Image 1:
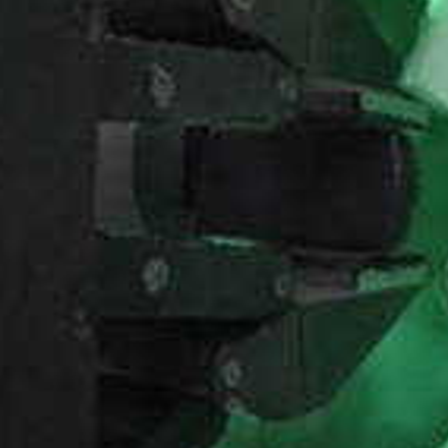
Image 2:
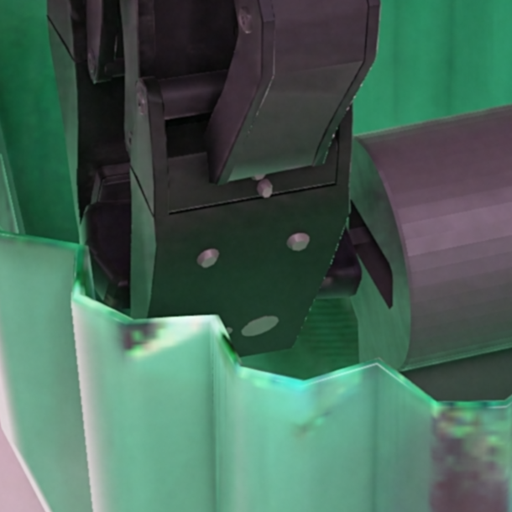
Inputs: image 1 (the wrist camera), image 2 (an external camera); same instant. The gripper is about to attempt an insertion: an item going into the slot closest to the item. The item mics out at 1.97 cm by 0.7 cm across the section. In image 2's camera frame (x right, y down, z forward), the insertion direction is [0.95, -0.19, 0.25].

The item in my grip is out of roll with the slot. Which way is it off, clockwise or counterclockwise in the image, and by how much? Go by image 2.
Clockwise, by 13°.

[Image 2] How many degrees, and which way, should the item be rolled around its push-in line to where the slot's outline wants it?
13° counterclockwise.

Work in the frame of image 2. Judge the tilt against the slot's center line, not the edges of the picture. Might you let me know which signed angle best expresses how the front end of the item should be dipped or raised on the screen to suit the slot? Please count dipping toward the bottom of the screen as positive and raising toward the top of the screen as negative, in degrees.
-8°

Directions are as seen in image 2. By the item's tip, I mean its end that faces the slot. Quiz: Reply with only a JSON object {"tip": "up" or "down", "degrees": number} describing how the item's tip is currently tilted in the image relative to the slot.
{"tip": "down", "degrees": 8}

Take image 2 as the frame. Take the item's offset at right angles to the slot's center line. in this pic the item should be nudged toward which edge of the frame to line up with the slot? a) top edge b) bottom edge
b

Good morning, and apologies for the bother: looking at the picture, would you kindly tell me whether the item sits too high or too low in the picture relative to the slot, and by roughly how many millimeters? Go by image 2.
Too high, by 2.5 mm

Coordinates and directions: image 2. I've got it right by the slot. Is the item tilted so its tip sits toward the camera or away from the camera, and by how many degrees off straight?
Tip away from the camera, 7°

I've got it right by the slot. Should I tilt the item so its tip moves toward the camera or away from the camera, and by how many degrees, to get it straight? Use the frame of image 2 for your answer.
Tip toward the camera, 7°

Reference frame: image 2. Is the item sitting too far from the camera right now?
Yes

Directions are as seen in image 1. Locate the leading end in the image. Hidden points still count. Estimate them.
[210, 183]

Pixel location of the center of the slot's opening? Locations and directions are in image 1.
[198, 156]

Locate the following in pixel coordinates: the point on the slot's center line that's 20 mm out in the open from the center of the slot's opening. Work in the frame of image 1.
[291, 161]

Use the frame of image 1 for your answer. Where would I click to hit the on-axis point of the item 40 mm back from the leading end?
[386, 192]

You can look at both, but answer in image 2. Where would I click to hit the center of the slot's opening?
[370, 254]

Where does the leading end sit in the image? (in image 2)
[346, 243]

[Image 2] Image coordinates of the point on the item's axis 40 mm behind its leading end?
[115, 254]

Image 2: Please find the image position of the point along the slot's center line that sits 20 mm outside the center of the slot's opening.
[253, 278]

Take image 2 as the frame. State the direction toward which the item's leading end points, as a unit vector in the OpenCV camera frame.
[0.93, -0.04, 0.36]

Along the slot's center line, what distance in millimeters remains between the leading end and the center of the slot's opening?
2.5 mm

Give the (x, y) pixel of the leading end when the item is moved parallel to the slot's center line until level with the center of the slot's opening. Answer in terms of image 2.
[361, 240]

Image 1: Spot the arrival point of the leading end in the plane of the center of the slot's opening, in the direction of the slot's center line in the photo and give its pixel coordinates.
[199, 182]

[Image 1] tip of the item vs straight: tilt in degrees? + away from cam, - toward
+11°

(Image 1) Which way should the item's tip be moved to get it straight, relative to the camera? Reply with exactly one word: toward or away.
toward

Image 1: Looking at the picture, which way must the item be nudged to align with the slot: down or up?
Up

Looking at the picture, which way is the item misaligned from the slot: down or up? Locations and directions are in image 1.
Down
